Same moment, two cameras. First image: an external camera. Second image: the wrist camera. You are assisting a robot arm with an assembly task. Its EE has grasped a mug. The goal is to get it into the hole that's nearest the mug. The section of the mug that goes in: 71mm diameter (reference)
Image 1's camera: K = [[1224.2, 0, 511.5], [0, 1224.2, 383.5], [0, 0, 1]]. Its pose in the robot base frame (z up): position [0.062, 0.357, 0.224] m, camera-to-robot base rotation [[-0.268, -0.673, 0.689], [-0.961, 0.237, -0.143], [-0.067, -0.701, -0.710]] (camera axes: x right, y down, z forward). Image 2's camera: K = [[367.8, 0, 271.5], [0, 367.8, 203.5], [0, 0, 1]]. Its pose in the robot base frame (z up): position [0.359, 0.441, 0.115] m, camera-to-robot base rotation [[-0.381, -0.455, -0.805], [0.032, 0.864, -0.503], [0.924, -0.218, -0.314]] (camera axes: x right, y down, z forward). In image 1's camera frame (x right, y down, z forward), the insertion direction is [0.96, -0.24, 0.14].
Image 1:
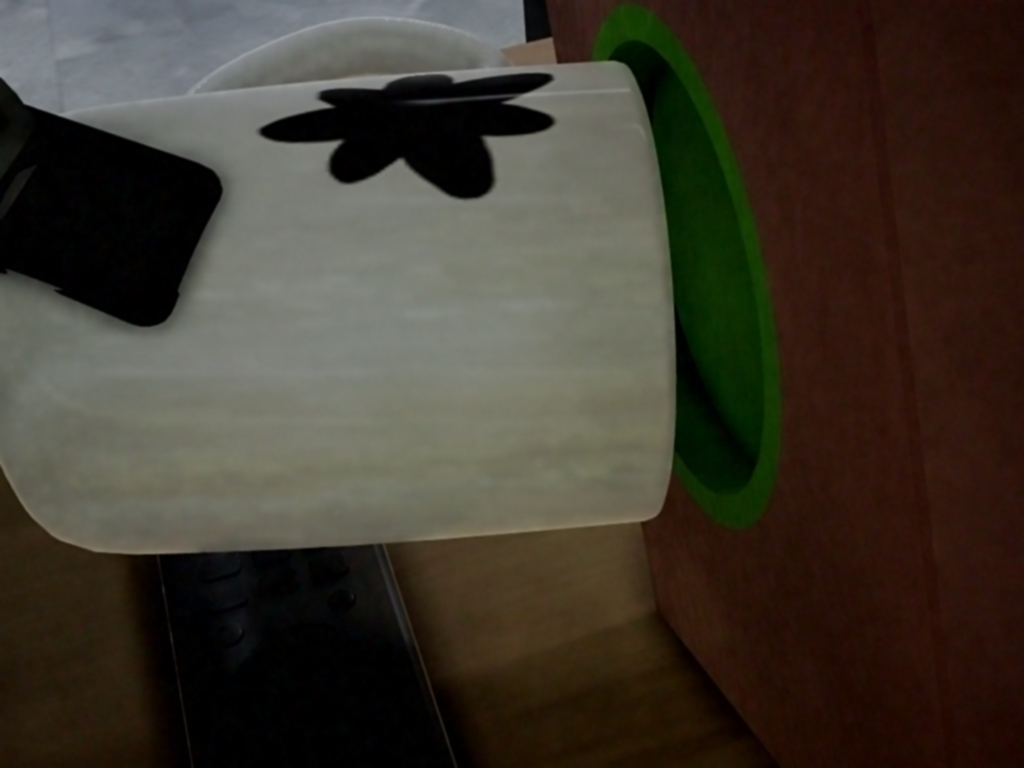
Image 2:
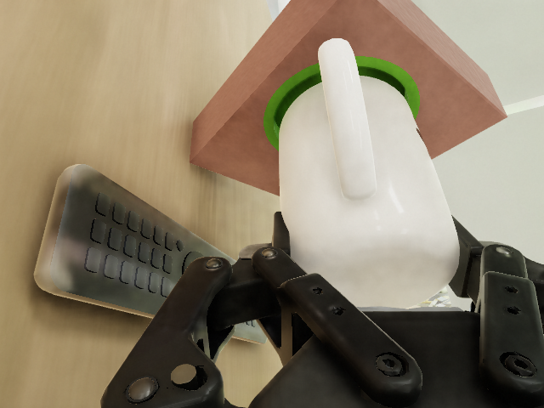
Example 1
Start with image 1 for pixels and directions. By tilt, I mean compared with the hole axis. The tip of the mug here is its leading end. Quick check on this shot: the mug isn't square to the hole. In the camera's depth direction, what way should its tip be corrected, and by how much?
Away from the camera, 6.5°

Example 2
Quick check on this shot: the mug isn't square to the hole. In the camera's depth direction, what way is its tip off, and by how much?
Toward the camera, 6.5°

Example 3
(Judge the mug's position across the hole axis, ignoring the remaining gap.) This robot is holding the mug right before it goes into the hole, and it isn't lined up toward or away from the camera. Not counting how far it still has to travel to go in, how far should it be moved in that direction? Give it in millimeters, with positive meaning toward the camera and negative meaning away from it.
-2.8 mm

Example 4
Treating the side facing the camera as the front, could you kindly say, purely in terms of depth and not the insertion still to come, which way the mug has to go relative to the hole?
Toward the back

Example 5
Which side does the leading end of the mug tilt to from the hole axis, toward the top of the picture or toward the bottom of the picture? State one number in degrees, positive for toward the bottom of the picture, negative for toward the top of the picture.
9.0

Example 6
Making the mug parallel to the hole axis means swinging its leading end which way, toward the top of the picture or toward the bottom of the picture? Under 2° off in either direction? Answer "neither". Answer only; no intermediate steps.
up
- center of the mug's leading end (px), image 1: (635, 293)
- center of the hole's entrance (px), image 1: (668, 273)
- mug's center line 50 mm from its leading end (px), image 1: (315, 317)
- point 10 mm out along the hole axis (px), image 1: (608, 287)
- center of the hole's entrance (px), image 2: (339, 121)
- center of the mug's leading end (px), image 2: (343, 133)
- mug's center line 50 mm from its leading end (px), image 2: (357, 202)
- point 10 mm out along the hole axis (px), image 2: (342, 134)
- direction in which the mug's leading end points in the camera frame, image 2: [0.00, -0.75, 0.66]
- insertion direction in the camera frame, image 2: [-0.03, -0.86, 0.50]
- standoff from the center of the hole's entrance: 6.7 mm
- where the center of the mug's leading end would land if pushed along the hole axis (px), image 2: (342, 124)
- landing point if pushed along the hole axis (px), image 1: (675, 283)
